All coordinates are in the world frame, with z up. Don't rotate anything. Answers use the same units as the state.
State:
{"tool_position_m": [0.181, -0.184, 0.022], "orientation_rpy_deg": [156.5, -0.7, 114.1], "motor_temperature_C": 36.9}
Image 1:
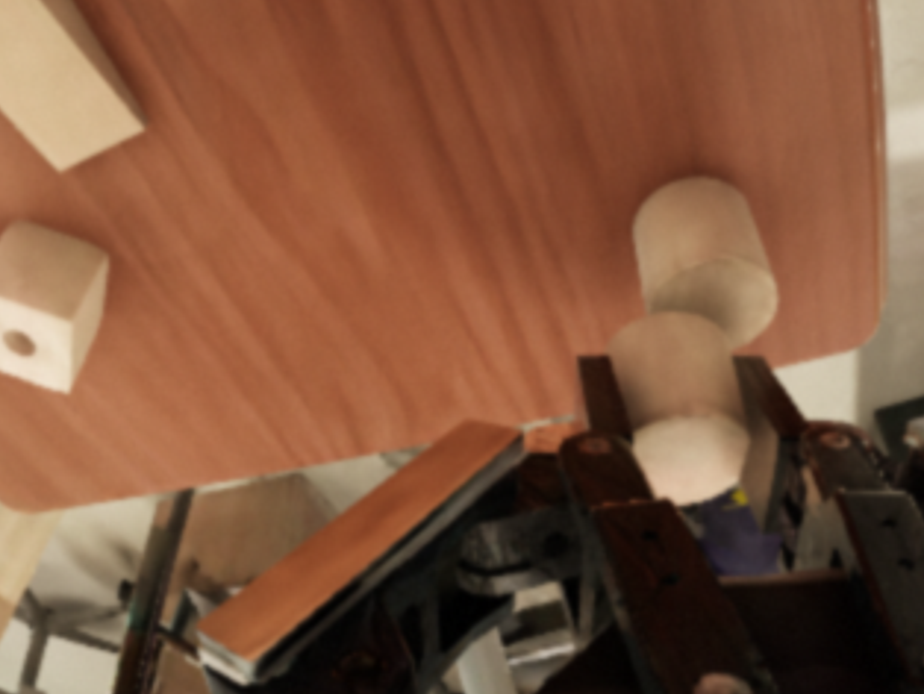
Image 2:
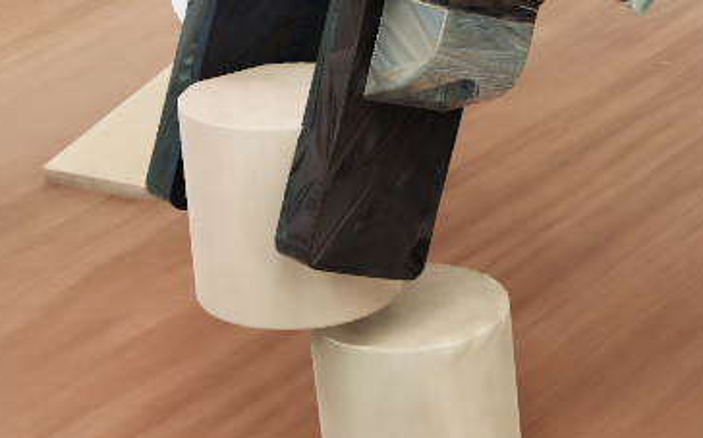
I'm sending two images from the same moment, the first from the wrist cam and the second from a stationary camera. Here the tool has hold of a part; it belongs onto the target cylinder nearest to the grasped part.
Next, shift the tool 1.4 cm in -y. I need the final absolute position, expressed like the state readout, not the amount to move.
[0.181, -0.198, 0.022]
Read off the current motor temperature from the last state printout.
36.9 C
